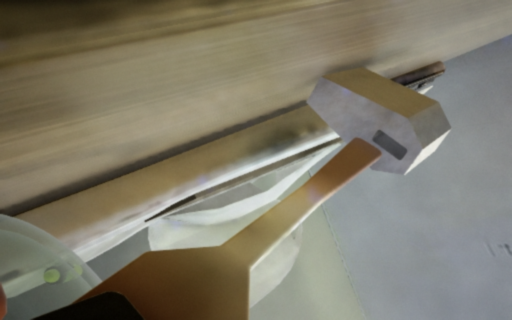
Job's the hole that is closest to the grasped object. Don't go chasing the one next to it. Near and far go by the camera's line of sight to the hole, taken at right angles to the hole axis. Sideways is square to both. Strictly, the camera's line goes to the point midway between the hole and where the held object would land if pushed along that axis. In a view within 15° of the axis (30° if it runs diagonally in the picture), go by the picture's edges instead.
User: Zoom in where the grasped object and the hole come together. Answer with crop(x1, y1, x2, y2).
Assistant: crop(300, 60, 440, 200)
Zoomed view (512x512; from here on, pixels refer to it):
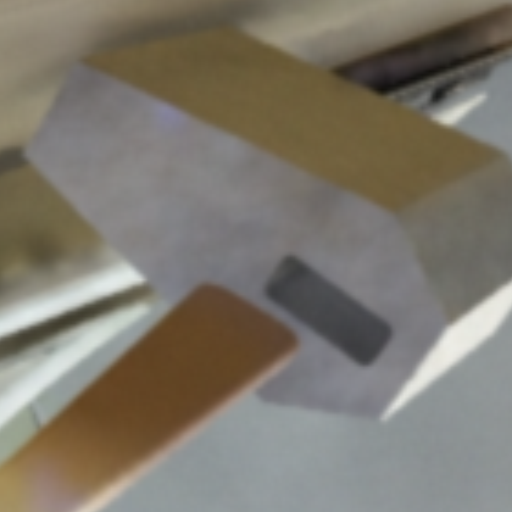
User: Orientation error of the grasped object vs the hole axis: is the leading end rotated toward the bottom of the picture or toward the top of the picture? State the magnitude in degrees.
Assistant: 4° up
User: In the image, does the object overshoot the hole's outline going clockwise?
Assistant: No.
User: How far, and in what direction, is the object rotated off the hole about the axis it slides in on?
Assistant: 4 degrees counterclockwise
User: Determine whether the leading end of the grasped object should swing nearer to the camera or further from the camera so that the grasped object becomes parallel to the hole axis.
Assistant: nearer
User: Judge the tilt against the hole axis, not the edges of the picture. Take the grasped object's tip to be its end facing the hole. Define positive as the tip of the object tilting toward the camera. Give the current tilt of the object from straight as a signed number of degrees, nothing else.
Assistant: -3
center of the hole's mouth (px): (327, 310)
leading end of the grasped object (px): (251, 317)
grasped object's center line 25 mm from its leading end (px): (176, 380)
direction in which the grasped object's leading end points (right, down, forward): [0.44, -0.25, 0.86]
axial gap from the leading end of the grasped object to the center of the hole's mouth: 18.4 mm
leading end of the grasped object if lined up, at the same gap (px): (268, 346)
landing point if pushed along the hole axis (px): (311, 283)
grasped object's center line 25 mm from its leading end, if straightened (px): (153, 371)
